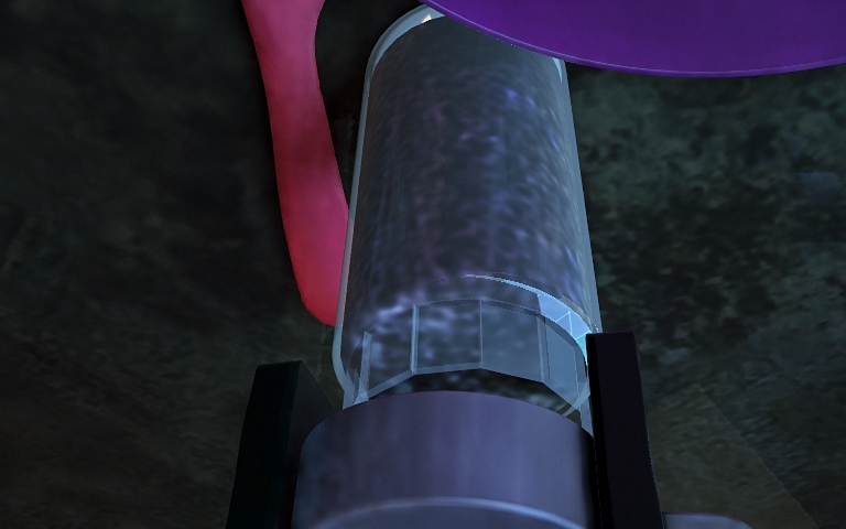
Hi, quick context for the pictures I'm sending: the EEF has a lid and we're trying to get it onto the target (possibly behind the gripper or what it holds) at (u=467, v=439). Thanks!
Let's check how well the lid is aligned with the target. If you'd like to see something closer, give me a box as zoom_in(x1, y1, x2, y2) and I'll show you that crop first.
zoom_in(210, 69, 670, 529)
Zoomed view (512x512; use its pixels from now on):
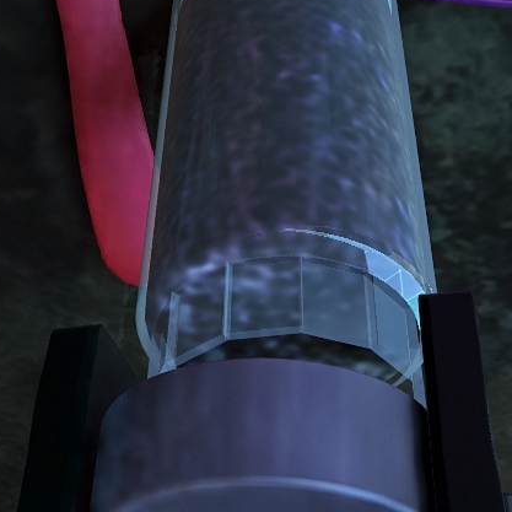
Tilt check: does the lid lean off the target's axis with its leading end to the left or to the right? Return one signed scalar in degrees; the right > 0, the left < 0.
1.0
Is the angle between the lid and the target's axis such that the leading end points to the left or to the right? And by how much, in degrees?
1.0° right
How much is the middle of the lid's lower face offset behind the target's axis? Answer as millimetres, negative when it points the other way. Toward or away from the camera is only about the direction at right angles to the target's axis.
-0.4
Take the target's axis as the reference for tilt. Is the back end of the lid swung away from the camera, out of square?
Yes
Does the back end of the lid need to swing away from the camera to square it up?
No
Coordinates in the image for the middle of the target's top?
(286,412)
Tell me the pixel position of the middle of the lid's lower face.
(269,443)
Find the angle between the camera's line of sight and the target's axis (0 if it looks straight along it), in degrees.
57.2
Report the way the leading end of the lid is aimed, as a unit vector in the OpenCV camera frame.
[0.04, -0.78, 0.62]
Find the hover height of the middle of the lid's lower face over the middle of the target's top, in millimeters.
4.8
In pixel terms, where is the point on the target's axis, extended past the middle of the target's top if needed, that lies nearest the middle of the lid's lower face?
(287,445)
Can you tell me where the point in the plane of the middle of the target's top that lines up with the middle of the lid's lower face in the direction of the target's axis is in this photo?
(269,411)
